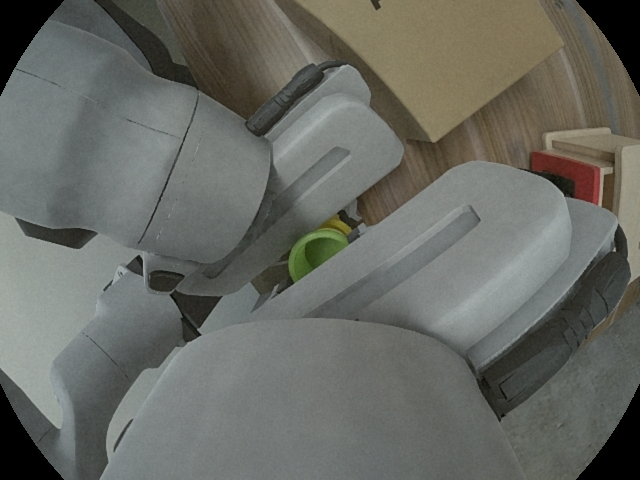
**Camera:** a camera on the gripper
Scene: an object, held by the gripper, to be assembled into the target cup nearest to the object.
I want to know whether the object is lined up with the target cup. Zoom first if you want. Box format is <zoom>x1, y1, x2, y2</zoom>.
<zoom>280, 190, 380, 290</zoom>
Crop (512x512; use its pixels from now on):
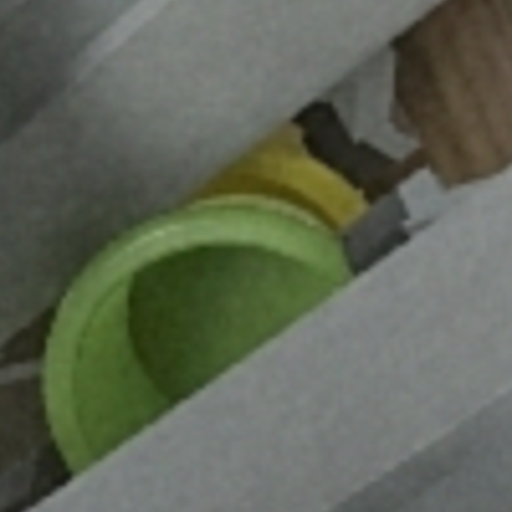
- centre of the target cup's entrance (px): (234, 297)
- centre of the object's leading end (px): (242, 314)
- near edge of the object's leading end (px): (271, 197)
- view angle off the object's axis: 17°
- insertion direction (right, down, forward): [0.14, -0.42, 0.90]
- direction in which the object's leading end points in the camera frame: [0.08, -0.25, 0.97]
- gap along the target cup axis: 9.5 mm
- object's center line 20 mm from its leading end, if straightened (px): (227, 376)
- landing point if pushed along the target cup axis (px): (249, 288)

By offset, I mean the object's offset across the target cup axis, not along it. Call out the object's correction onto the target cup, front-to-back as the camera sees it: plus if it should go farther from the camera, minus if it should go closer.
+2.4 mm

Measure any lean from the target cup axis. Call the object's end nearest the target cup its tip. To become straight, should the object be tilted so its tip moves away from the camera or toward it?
It should be tilted so its tip moves toward the camera.
